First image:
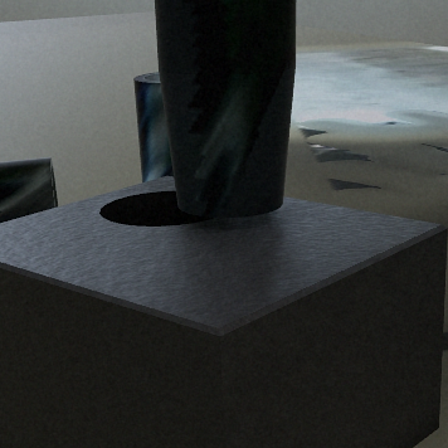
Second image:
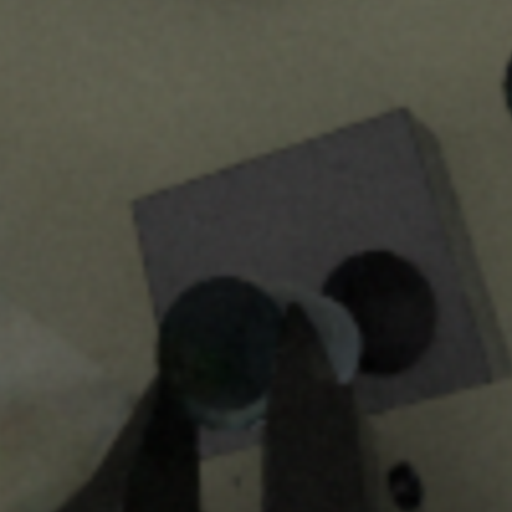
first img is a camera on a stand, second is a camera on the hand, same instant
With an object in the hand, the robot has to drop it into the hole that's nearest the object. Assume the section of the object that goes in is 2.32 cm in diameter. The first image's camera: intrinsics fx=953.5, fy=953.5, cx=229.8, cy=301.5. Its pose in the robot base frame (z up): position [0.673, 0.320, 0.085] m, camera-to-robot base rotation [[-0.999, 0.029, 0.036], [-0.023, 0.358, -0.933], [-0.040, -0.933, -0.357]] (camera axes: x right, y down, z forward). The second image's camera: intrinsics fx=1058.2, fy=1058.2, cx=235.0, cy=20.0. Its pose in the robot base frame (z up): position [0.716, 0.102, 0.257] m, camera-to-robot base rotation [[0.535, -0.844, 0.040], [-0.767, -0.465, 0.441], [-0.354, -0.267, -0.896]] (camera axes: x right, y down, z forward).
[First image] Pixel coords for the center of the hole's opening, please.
[166, 207]
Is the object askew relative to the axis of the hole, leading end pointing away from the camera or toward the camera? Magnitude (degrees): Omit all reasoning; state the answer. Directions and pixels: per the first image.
Toward, 1°
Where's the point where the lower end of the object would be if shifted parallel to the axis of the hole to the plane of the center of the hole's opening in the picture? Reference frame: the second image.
[318, 344]
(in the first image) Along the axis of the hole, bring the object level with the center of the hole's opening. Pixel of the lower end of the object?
[230, 214]
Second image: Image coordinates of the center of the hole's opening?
[376, 312]
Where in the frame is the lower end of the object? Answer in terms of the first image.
[230, 203]
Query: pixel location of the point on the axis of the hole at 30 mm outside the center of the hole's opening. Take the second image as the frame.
[336, 309]
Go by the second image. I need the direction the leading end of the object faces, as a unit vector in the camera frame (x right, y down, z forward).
[0.35, 0.25, 0.90]
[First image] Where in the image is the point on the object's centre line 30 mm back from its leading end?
[225, 29]
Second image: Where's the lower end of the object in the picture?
[316, 344]
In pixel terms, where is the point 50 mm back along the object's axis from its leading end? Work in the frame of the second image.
[227, 352]
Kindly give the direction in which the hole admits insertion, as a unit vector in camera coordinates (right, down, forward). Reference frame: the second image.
[0.35, 0.27, 0.90]
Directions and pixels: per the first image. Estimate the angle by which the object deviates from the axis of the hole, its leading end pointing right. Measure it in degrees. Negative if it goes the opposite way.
-1
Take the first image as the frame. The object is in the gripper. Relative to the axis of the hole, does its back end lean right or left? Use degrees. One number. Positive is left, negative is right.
-1
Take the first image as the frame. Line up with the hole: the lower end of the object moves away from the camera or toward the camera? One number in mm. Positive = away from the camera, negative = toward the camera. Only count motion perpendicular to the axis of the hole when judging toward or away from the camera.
7.4
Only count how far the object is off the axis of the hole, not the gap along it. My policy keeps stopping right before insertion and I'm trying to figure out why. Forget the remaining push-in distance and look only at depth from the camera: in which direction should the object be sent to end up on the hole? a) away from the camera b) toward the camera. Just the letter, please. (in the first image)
a
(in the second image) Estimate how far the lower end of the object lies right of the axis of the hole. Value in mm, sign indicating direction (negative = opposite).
-12.3
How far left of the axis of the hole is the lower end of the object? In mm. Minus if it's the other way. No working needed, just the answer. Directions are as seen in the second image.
12.3
